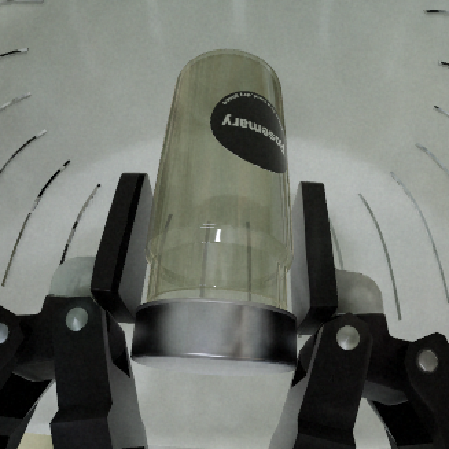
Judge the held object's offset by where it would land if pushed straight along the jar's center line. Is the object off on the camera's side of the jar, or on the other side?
the other side
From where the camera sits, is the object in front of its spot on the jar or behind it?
behind
